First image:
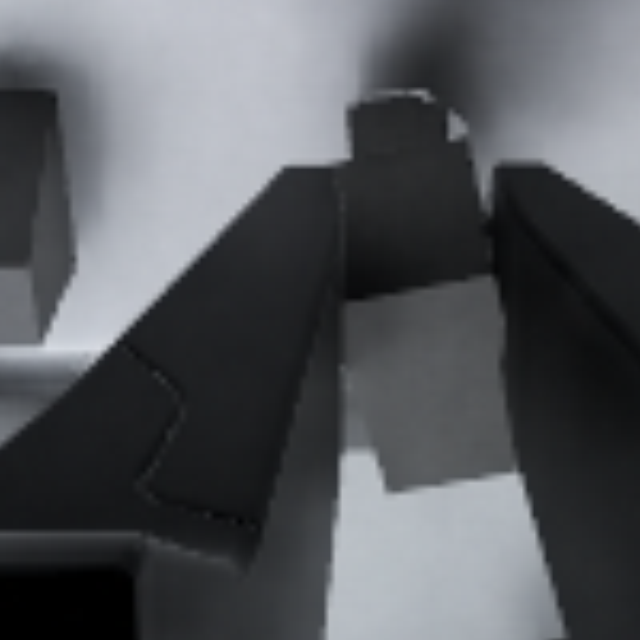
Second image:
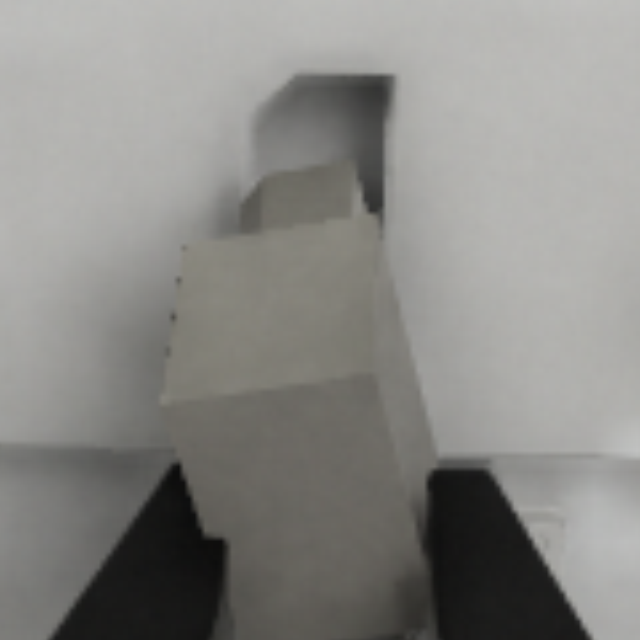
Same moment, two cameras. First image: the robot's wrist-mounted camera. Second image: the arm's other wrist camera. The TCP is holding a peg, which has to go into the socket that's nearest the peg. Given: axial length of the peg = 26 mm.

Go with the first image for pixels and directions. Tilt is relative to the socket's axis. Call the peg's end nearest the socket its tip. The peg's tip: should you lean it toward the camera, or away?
toward
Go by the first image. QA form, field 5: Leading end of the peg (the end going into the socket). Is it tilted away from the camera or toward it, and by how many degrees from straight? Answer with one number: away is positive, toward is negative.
2°
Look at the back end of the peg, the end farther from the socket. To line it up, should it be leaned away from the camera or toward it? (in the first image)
Away
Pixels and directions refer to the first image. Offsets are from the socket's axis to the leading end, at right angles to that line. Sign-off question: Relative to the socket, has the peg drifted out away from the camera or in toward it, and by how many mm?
In toward the camera, 3.7 mm
